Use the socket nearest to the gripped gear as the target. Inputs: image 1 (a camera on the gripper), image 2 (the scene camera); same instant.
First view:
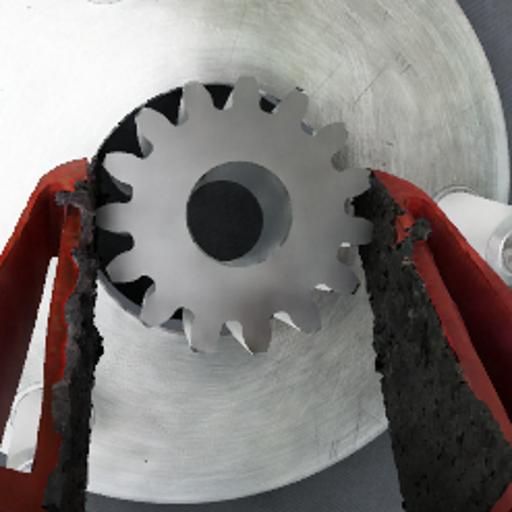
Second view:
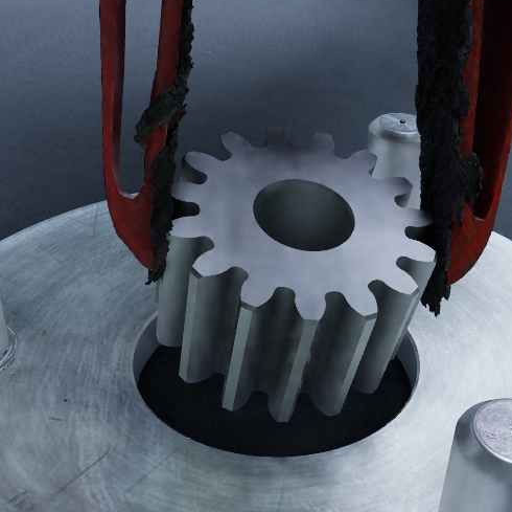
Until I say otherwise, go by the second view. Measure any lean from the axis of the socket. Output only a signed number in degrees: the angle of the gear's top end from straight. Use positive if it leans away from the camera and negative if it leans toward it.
-14.1

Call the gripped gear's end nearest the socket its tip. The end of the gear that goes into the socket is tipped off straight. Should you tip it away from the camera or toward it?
toward

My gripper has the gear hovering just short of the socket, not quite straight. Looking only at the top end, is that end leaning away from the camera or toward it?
Toward the camera.

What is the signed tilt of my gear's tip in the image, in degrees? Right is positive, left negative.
-7.8°
